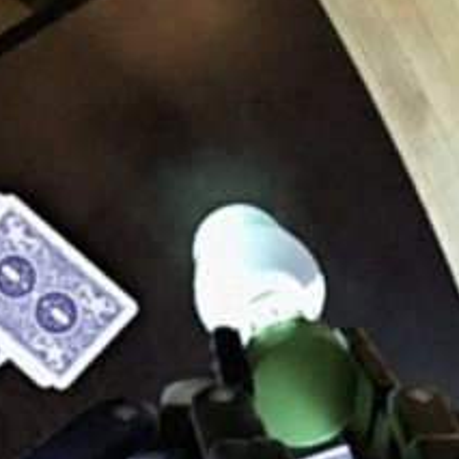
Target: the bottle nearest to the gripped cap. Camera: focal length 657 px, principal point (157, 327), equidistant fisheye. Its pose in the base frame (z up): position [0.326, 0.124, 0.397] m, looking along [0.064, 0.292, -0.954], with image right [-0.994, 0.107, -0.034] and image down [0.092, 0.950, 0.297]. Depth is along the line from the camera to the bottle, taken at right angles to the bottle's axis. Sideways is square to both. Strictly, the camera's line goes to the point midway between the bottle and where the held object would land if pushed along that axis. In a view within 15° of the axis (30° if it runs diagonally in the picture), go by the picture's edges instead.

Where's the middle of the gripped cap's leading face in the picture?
(292, 369)
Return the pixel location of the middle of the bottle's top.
(287, 351)
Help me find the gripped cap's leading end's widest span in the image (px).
111 px
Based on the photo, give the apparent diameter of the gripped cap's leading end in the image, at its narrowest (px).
102 px
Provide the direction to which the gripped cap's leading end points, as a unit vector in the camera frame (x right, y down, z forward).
[0.03, -0.29, 0.96]
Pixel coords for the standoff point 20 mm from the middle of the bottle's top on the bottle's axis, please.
(299, 377)
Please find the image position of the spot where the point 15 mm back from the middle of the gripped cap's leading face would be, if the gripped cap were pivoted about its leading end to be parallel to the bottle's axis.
(302, 393)
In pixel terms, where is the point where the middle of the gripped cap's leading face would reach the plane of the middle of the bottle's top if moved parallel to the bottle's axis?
(278, 339)
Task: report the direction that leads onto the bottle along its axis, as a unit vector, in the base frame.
[0.00, 0.00, -1.00]
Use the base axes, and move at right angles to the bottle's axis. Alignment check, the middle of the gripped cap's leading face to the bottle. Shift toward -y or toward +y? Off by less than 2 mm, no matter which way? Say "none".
+y
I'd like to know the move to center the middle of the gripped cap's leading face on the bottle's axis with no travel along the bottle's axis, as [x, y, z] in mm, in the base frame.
[-2.2, 3.7, 0.0]
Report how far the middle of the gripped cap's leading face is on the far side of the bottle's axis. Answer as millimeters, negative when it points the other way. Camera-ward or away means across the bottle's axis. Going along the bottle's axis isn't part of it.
-4.2
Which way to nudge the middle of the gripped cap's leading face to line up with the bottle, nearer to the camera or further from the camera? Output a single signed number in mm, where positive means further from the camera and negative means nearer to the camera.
4.2
